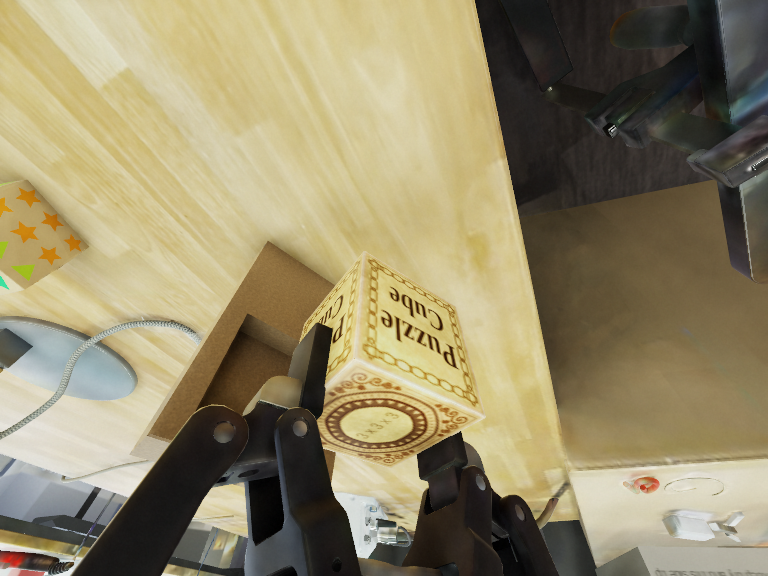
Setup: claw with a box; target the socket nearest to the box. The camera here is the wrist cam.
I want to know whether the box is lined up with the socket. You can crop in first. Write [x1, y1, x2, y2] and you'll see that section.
[120, 186, 510, 576]
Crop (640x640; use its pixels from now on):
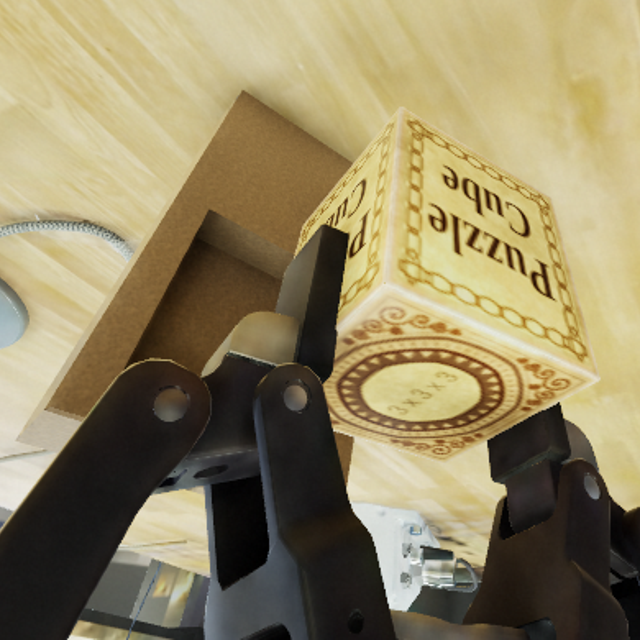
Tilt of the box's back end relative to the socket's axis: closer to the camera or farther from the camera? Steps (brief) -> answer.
If it were straight, the box would be seen about 44° from end-on
It's seen about 42° from end-on
Its back end leans 44 - 42 = 2° closer to the camera, so its leading end points farther from the camera
Final answer: closer
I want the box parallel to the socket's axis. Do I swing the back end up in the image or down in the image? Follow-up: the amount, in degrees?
down, 6 degrees
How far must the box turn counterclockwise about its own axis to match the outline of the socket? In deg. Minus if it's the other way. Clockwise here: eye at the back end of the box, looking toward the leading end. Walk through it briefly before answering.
Across its leading end, its midline runs from (281, 301) to (442, 364)
Matched to the socket, that would run from (281, 299) to (442, 366)
So it's rolled about 1° counterclockwise
Final answer: -1
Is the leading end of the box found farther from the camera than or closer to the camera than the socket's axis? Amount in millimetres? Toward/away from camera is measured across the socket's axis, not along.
farther, 0.7 mm
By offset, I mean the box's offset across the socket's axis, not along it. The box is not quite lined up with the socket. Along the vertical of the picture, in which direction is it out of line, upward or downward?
Downward
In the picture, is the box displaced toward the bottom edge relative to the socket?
Yes
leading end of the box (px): (367, 335)
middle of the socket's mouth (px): (254, 315)
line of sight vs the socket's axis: 35 degrees
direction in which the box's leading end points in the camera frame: [-0.59, 0.62, 0.51]
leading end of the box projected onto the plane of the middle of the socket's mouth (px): (298, 379)
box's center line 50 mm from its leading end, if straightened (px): (486, 260)
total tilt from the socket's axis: 6 degrees
